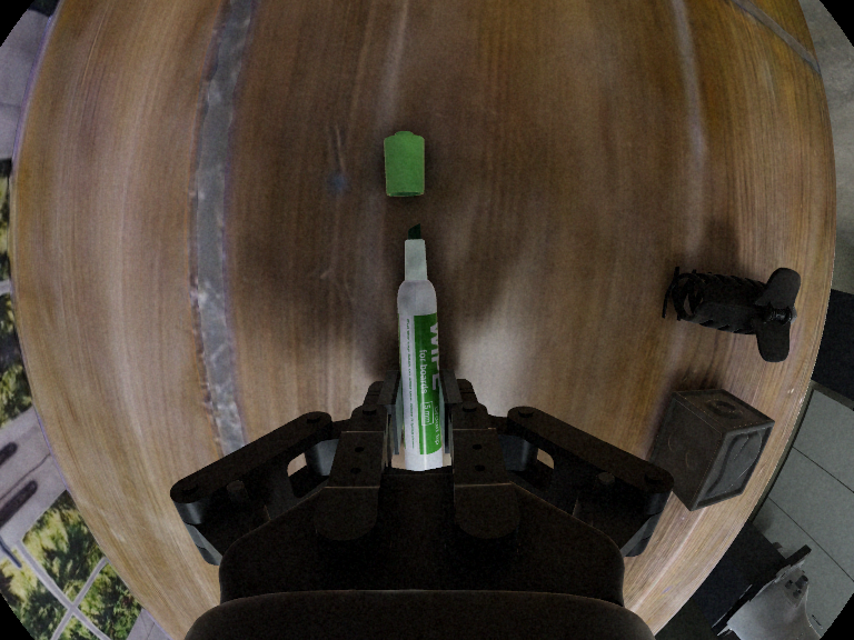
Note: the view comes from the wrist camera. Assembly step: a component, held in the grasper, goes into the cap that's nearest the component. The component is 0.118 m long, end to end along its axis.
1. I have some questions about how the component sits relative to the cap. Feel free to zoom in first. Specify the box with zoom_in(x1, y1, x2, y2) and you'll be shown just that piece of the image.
zoom_in(350, 160, 490, 300)
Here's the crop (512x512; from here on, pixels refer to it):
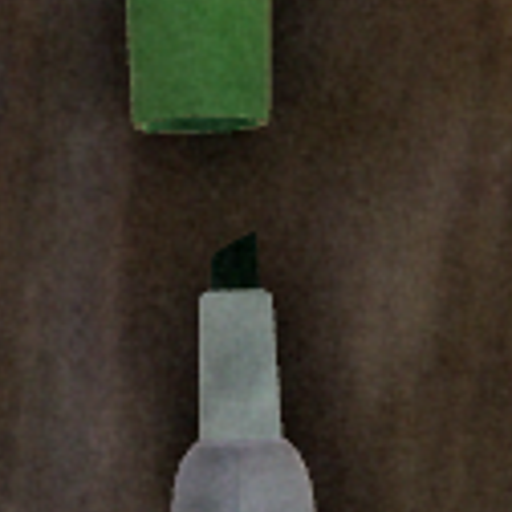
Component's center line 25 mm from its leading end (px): [249, 455]
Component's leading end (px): [241, 232]
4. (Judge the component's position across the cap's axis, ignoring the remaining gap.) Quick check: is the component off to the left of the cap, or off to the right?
It's off to the right.
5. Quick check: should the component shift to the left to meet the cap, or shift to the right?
It should shift to the left.
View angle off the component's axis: 86°
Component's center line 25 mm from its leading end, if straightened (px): [248, 455]
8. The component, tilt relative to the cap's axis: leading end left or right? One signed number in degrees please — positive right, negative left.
0
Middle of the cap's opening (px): [201, 124]
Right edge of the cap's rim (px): [260, 122]
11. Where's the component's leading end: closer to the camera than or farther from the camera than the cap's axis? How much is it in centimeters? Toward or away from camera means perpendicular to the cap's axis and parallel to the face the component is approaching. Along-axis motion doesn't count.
Hard to tell from this view: somewhere between 1.5 cm closer and 0.1 cm farther. I'd look again from closer, or from another side.
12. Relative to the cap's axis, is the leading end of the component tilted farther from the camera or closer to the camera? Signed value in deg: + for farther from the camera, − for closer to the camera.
2
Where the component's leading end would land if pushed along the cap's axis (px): [238, 117]
